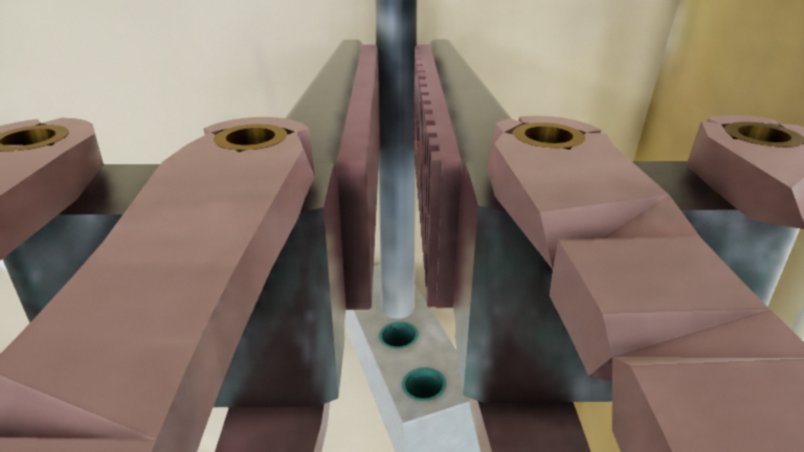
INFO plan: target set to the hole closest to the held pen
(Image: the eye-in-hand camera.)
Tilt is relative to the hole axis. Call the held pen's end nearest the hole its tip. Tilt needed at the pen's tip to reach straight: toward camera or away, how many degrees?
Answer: Away, 4°

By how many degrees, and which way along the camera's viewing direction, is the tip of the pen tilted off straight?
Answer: 4° toward the camera

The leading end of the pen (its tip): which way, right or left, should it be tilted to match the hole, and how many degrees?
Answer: Right, 4°

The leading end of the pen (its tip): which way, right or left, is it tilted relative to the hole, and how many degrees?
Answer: Left, 4°

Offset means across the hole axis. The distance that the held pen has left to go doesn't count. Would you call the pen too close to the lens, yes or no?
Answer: Yes

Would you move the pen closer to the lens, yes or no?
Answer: No

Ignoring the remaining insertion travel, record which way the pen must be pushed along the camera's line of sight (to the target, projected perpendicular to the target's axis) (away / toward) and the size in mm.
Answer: Away, 3.2 mm
